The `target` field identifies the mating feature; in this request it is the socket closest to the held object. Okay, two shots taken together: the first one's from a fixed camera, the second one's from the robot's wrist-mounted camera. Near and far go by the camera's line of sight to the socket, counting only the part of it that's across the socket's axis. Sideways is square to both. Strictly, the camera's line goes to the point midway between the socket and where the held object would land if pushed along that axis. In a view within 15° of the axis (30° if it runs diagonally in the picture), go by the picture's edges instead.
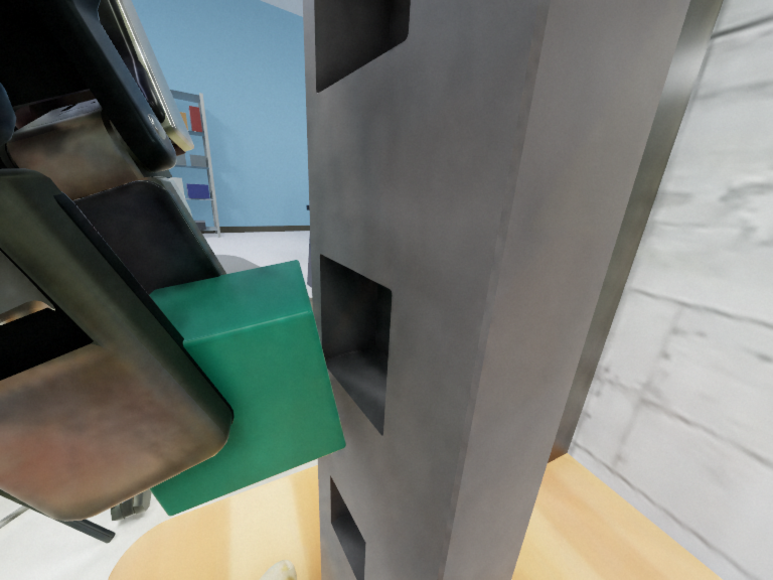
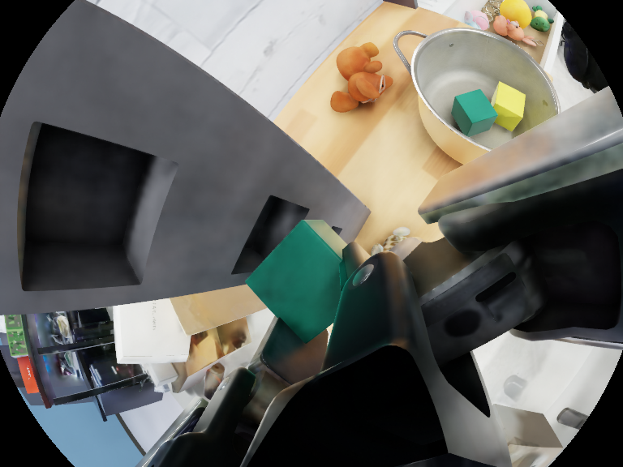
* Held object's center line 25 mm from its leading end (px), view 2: (333, 296)
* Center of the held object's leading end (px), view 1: (320, 342)
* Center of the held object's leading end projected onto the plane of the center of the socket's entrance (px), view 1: (348, 335)

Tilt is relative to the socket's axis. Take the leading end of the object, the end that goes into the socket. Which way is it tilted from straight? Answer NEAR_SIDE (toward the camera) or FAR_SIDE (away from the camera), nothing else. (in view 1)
NEAR_SIDE

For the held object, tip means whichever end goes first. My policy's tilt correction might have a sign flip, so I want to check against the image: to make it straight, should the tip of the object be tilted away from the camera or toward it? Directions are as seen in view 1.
The tip should be tilted away from the camera.
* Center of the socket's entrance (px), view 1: (348, 335)
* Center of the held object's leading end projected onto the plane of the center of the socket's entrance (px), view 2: (274, 237)

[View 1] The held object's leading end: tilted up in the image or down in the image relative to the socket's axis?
Up
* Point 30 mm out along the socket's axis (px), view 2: (338, 284)
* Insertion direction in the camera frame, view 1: [0.82, -0.14, 0.55]
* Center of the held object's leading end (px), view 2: (286, 247)
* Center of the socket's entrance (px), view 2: (274, 238)
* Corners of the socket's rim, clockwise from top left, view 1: (319, 253), (392, 290), (383, 437), (322, 361)

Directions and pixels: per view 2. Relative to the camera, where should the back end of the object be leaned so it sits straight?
Toward the camera

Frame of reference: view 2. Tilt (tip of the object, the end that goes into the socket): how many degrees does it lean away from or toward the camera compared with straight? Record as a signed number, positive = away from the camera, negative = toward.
-15°

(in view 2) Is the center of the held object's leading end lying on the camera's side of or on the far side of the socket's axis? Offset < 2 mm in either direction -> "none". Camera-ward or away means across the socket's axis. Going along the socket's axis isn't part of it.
none
